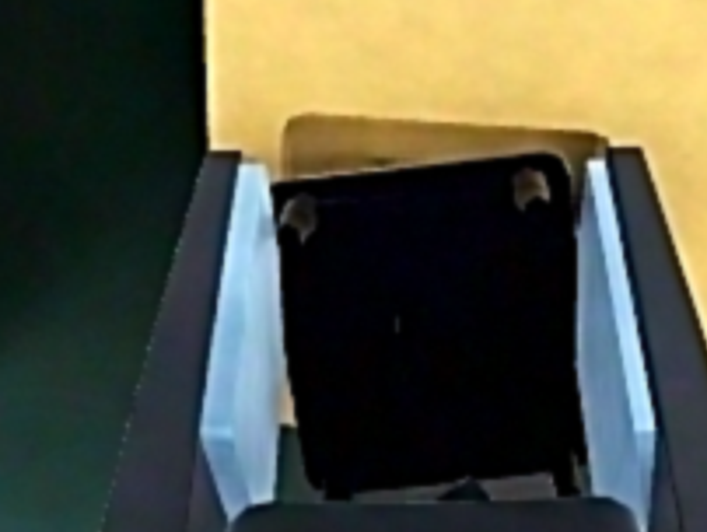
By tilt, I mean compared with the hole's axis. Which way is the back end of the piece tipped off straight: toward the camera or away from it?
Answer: The back end is tipped toward the camera.
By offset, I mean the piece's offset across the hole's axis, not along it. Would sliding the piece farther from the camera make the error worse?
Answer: Yes
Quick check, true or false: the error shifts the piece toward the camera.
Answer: False
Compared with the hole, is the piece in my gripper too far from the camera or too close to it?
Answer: It's too far from the camera.
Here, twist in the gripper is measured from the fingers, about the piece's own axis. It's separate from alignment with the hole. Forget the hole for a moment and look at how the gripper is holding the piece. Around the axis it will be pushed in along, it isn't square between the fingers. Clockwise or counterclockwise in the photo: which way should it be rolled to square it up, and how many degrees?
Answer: clockwise, 6 degrees
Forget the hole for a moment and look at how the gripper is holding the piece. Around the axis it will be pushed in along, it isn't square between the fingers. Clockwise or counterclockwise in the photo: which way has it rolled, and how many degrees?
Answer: counterclockwise, 6 degrees
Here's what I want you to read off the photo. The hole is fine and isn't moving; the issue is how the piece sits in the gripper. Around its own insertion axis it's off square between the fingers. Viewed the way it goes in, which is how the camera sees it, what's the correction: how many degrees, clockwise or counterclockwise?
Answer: 6 degrees clockwise
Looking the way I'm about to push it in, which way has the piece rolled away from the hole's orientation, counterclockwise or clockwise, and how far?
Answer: Counterclockwise, 11°.
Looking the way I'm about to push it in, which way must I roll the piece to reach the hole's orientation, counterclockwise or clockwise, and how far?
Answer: Clockwise, 11°.
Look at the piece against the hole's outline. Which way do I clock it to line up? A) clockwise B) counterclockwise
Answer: A
